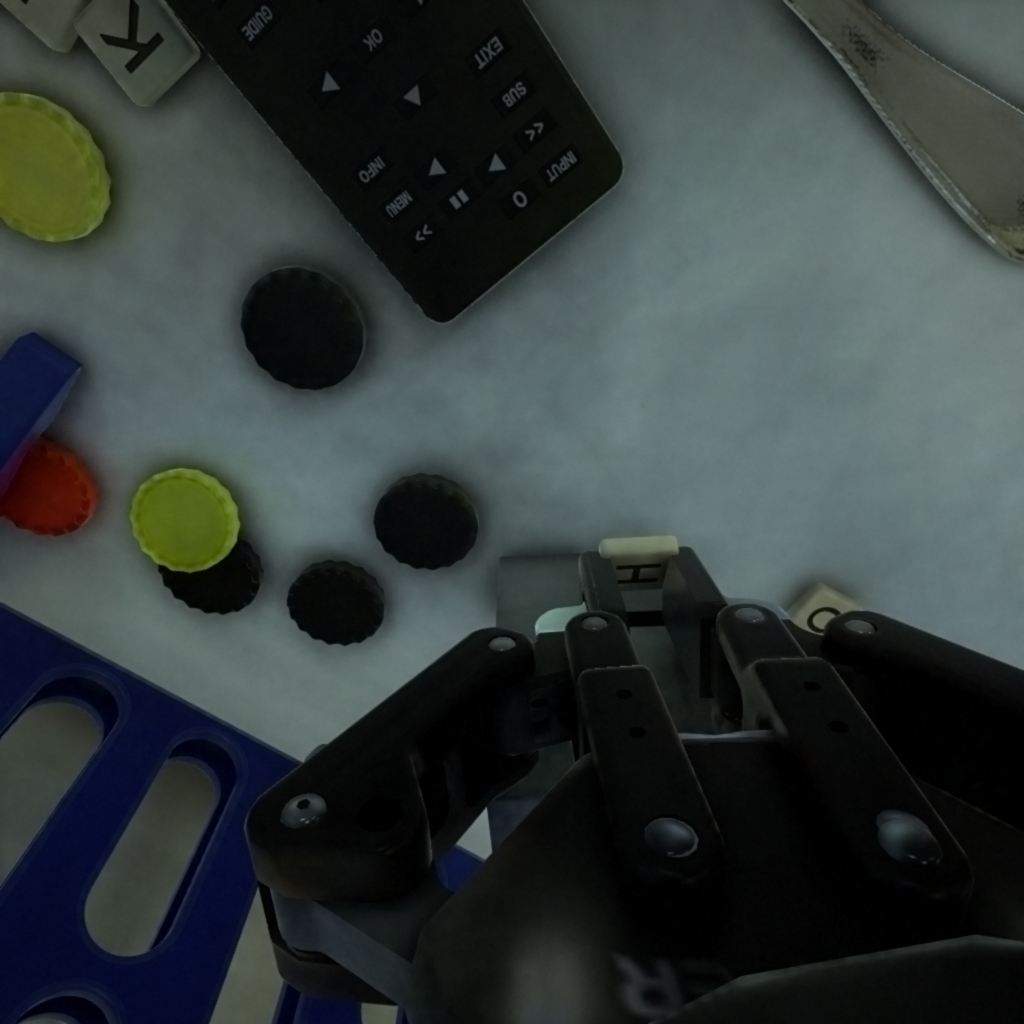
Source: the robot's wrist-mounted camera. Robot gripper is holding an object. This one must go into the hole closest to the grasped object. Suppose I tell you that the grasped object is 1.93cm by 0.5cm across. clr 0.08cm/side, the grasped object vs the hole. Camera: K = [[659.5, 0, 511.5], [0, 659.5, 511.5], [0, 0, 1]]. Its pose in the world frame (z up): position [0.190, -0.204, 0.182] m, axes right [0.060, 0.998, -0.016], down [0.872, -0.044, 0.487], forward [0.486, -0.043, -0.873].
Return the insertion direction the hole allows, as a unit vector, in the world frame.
[1.00, 0.00, 0.00]
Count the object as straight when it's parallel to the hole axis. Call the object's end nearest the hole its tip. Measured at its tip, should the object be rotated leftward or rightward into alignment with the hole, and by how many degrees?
Rightward, 5°
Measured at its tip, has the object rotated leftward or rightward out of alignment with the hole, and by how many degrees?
Leftward, 5°
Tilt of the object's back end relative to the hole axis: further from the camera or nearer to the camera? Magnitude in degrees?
nearer, 24°
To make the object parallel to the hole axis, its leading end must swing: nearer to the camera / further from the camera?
nearer
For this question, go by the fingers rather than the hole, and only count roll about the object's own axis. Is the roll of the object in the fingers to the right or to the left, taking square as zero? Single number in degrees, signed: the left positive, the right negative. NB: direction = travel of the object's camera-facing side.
-1
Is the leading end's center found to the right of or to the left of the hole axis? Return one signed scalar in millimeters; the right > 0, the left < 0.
-0.3
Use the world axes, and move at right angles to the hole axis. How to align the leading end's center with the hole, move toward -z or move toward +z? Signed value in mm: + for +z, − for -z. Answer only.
-0.2
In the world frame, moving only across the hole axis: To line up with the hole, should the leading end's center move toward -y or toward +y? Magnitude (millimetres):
+y, 0.3 mm
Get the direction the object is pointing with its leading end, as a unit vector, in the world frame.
[0.91, -0.02, -0.41]
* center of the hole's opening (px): (631, 619)
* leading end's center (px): (632, 584)
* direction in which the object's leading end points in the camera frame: [0.04, 0.60, 0.80]
